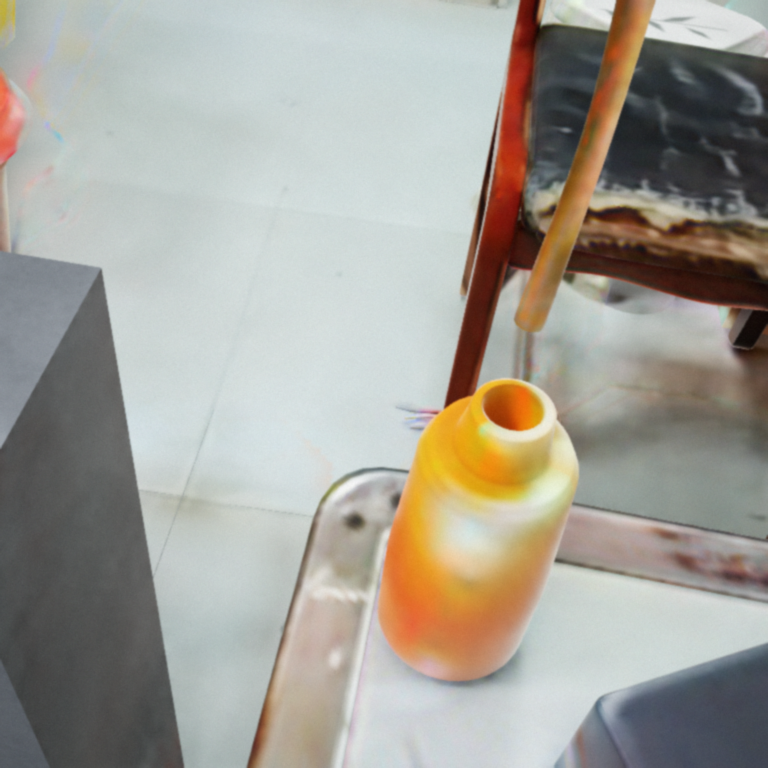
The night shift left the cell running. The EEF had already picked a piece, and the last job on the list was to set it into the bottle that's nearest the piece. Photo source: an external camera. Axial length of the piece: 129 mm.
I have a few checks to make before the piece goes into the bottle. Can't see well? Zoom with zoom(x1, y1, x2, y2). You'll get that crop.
zoom(330, 170, 630, 470)
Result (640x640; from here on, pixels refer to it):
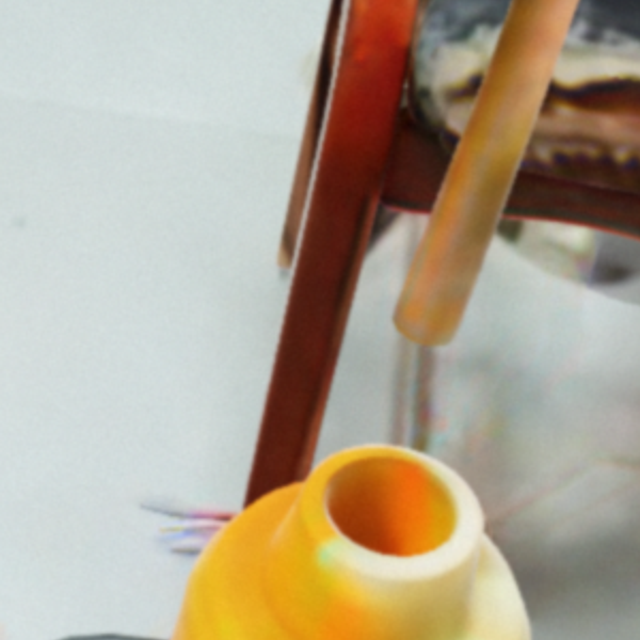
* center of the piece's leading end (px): (423, 330)
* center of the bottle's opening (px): (392, 506)
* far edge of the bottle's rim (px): (405, 461)
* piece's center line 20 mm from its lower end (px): (474, 177)
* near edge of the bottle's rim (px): (378, 554)
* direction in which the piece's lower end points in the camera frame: [-0.12, 0.67, 0.74]
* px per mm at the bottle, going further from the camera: 6.5
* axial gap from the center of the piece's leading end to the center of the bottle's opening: 26 mm
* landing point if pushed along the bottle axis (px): (373, 499)
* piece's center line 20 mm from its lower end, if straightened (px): (468, 174)
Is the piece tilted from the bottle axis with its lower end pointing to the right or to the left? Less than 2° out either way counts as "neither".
neither
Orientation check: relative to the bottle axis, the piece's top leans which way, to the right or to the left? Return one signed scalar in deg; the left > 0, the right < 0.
-2
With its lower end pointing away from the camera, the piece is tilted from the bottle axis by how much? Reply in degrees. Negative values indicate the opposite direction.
1
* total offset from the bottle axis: 2 mm
